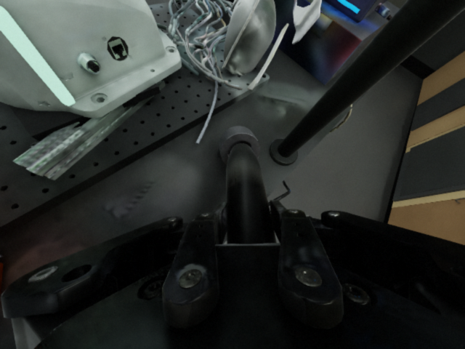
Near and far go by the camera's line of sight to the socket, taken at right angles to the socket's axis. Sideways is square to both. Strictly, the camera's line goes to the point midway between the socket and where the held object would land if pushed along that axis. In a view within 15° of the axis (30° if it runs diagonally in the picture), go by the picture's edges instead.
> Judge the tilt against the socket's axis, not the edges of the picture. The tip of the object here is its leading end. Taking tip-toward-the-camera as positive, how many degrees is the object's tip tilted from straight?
13 degrees
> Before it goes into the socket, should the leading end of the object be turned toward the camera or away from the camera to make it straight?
away
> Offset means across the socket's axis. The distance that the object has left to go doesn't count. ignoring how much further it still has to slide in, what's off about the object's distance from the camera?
it's too close
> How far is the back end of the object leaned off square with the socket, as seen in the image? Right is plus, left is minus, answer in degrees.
-10°
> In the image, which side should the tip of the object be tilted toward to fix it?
Left
